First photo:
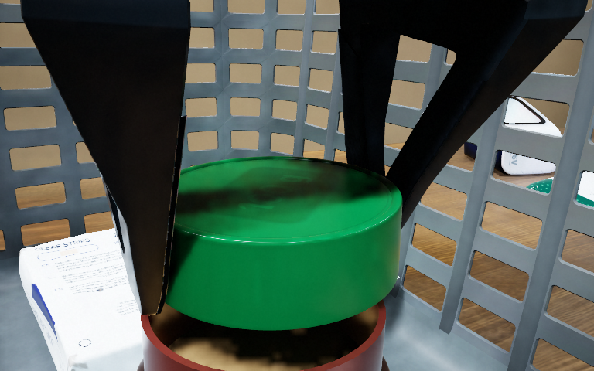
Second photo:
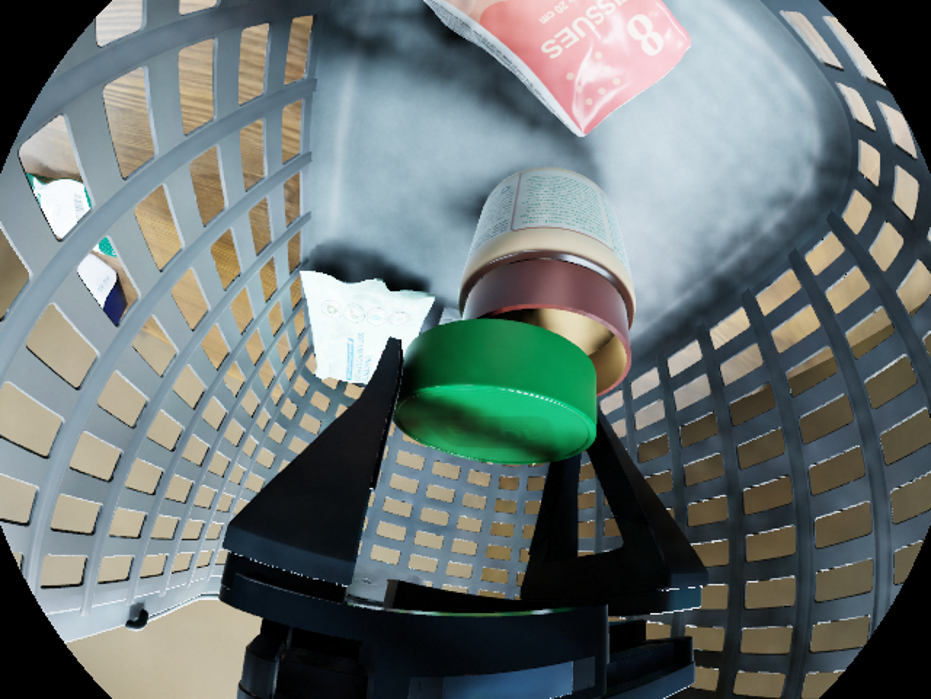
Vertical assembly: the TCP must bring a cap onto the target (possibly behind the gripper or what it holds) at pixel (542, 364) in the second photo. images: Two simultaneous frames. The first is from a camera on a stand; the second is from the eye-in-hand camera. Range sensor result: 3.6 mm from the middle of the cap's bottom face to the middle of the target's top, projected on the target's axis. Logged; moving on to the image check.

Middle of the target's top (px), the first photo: [265, 300]
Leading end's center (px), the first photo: [274, 258]
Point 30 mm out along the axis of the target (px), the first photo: [266, 184]
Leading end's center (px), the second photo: [498, 380]
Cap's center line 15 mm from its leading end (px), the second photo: [493, 420]
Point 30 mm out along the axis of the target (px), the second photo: [534, 451]
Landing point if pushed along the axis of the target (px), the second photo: [499, 371]
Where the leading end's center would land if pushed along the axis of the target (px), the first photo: [274, 270]
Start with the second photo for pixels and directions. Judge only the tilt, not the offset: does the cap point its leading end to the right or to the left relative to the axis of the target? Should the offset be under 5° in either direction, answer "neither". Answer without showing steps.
neither
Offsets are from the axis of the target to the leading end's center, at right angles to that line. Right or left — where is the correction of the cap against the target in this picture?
Right
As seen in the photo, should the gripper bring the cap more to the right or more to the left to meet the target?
It should bring it more to the right.
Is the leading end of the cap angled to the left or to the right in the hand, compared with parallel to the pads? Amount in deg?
0.7° right
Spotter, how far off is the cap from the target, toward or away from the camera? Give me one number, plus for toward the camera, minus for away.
-7.8 mm
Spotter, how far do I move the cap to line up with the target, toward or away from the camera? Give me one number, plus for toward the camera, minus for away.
+7.8 mm
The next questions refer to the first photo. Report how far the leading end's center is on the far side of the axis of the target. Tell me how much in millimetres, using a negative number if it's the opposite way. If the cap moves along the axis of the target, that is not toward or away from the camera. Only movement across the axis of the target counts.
+16.1
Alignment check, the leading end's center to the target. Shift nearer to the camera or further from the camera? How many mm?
16.1 mm nearer
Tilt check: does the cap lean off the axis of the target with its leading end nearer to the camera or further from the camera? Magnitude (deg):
1.4° further
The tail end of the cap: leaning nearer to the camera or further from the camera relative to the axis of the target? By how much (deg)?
1.4° nearer
